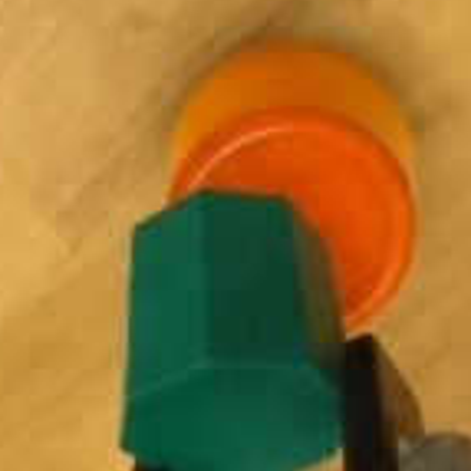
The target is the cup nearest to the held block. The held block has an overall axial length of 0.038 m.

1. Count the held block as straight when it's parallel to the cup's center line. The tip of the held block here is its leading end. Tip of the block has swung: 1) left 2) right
1
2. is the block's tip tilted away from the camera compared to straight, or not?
no
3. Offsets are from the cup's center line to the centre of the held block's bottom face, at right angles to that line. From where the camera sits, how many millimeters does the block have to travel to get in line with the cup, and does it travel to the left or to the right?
12.5 mm, to the right
